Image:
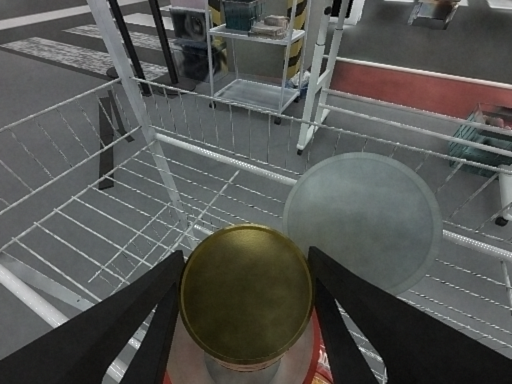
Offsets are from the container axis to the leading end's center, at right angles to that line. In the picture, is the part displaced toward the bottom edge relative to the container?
No

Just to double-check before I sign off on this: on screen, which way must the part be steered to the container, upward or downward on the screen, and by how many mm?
Downward, 7.2 mm

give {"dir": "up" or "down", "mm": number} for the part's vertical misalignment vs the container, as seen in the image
{"dir": "up", "mm": 7.2}

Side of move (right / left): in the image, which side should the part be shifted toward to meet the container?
Left
